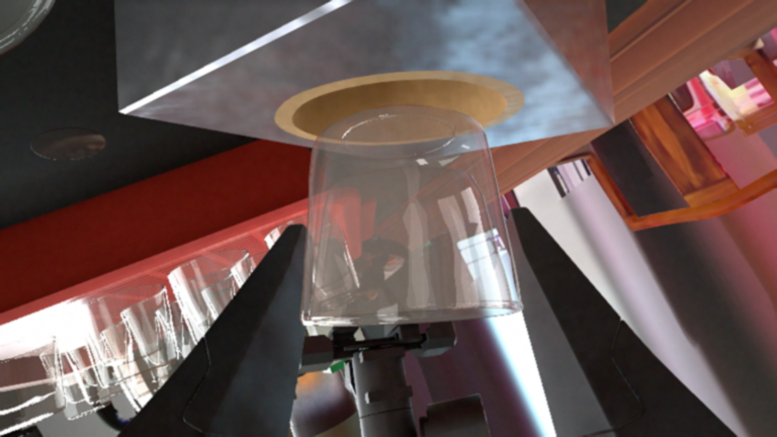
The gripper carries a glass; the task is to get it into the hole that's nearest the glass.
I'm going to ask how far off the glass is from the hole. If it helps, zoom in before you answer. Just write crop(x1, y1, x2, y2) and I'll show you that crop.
crop(210, 40, 570, 400)
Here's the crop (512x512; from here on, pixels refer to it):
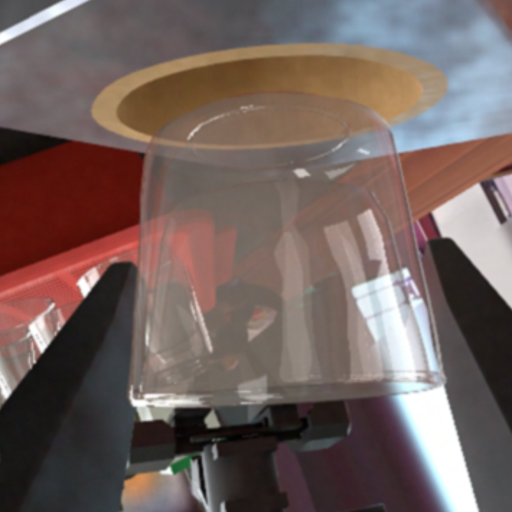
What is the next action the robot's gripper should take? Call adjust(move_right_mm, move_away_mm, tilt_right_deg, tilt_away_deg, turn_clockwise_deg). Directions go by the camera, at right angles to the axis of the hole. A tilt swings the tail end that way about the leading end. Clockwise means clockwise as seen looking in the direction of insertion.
adjust(-0.1, -2.5, 0, 9, 0)
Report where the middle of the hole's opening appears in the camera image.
[268, 111]
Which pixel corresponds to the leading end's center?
[270, 137]
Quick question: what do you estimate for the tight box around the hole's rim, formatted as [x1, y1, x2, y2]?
[116, 55, 422, 145]
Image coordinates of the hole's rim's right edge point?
[420, 100]
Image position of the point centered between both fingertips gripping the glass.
[283, 257]
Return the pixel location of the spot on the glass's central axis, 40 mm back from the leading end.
[282, 349]
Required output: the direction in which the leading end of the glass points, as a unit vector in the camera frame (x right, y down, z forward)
[-0.04, -0.98, 0.19]
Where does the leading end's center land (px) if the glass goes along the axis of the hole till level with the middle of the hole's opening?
[269, 115]
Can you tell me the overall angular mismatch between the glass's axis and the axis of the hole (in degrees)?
9 deg
